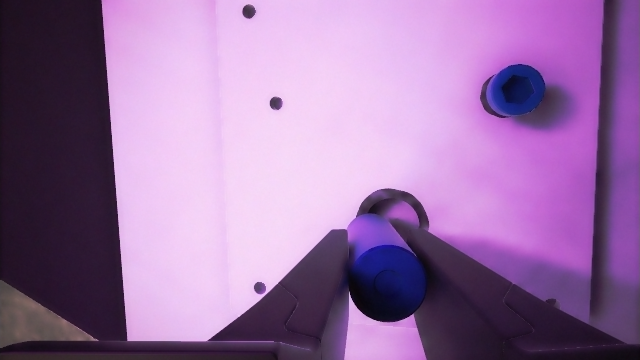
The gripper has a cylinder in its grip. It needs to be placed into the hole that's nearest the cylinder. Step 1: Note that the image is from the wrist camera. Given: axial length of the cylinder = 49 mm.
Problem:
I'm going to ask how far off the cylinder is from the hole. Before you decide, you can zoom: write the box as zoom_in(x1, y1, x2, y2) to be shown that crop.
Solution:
zoom_in(290, 170, 450, 330)
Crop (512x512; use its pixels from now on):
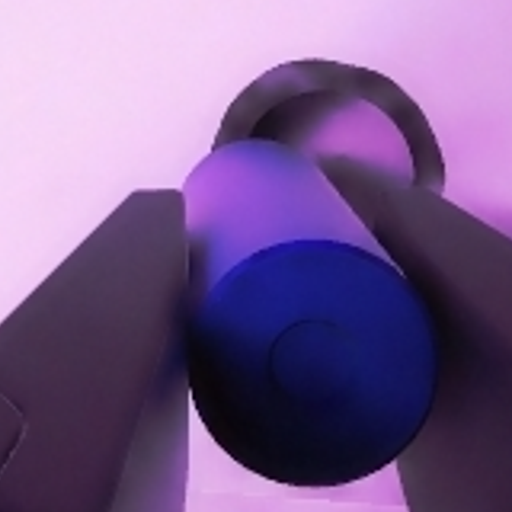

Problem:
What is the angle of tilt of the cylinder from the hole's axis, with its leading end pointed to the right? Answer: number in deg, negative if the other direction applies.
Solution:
-10

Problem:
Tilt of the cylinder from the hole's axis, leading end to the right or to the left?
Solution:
left

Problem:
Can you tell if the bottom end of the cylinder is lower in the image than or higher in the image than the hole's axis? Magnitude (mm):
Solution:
4.2 mm lower

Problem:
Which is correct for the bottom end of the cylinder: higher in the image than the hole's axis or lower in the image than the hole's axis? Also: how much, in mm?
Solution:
4.2 mm lower

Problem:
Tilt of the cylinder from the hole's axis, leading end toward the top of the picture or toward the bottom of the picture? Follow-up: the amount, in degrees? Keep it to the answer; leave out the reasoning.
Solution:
4° down

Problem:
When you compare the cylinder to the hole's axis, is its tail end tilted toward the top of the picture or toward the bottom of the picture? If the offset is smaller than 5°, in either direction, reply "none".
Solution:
none

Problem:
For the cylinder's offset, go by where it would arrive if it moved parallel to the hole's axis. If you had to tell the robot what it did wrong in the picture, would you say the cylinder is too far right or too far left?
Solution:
I'd say it's too far left.

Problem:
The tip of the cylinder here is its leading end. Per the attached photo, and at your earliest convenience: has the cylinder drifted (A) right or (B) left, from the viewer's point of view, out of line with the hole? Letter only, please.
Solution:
B

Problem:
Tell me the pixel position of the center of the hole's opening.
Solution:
(325, 175)

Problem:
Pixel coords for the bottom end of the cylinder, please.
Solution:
(255, 218)

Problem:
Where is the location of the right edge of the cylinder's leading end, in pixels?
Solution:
(336, 220)

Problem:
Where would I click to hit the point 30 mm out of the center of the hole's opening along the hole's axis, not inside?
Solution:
(300, 260)

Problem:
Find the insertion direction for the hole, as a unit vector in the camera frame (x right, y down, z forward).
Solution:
[0.22, -0.11, 0.97]

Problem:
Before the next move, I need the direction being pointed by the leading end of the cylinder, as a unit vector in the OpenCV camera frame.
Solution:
[0.04, -0.05, 1.00]

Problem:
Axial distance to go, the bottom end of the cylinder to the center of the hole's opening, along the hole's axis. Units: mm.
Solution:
Unclear when looking along the axis: about 0 to 4 mm. A look from the side would settle it.

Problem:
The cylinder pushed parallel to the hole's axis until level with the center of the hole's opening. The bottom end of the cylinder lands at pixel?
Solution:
(257, 214)

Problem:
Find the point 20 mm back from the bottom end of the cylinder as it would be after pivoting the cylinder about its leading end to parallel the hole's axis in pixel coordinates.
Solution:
(228, 277)
